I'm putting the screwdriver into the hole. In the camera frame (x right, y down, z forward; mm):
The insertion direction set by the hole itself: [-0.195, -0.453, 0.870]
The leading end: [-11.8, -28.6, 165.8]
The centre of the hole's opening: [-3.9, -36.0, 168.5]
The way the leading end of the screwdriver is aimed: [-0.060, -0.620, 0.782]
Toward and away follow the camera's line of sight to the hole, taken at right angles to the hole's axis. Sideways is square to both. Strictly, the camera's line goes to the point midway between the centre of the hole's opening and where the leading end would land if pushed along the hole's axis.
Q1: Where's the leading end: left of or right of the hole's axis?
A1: Left
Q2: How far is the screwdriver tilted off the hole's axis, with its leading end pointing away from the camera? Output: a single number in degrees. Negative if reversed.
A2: -7
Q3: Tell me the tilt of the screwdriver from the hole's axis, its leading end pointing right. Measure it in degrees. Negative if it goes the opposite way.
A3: 12
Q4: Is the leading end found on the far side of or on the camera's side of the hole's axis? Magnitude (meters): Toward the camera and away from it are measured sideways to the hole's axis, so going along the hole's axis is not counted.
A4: Far side, 0.0009 m
